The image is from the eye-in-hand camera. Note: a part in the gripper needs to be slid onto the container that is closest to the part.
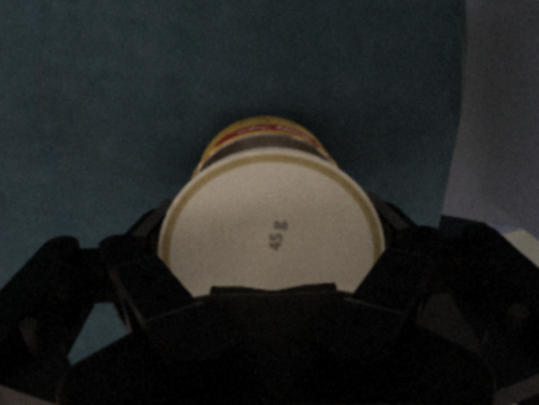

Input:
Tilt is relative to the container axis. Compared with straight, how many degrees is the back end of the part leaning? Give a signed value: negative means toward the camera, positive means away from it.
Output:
-11°

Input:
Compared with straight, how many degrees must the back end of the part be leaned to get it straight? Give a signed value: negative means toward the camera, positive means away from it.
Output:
+11°

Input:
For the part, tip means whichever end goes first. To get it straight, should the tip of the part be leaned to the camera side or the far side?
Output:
Lean it 11° to the camera side.
